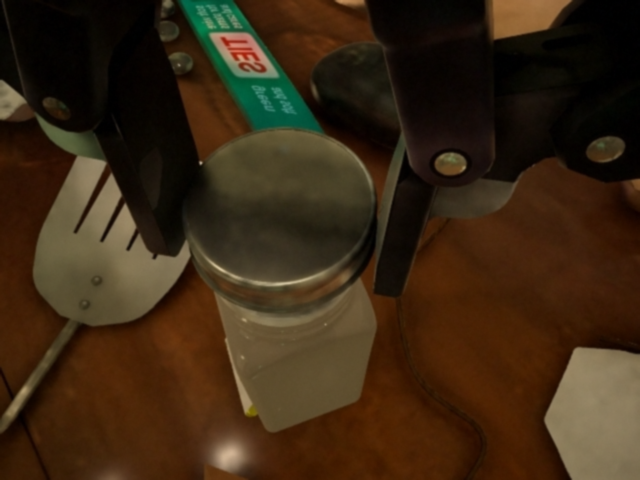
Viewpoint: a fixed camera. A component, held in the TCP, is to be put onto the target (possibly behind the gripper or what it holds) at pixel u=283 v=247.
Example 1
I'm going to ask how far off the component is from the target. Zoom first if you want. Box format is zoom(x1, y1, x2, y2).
zoom(150, 90, 440, 380)
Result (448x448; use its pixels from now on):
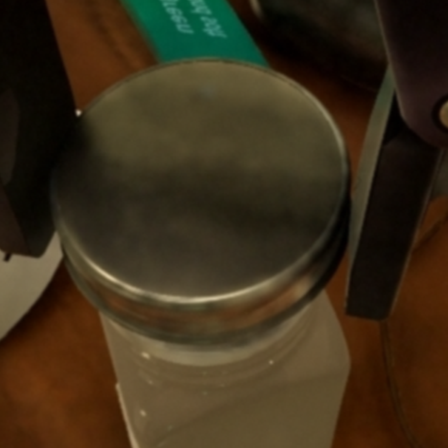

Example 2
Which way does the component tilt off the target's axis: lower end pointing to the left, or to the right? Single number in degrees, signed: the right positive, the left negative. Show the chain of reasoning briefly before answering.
Lower end at [206, 210]
10 mm back along its center line: [200, 173]
If it were straight, that would be at [201, 171]
The difference has a component of 1.9 px to the left
At about 7.05 px/mm, that's 1.9 / 7.05 = 0.3 mm
Its upper end leans asin(0.3 / 10) = 2° that way, so its lower end points to the right
Answer: 2

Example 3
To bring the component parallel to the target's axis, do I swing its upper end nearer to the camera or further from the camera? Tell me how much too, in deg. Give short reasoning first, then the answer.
If it were straight, the component would be seen about 34° from end-on
It's seen about 32° from end-on
Its upper end leans 34 - 32 = 2° nearer to the camera, so its lower end points further from the camera
Answer: Further, 2°
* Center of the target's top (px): [206, 243]
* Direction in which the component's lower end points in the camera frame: [0.02, 0.50, 0.86]
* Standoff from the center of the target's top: 10.3 mm
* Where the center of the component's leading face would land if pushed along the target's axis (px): [209, 245]
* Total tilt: 3°
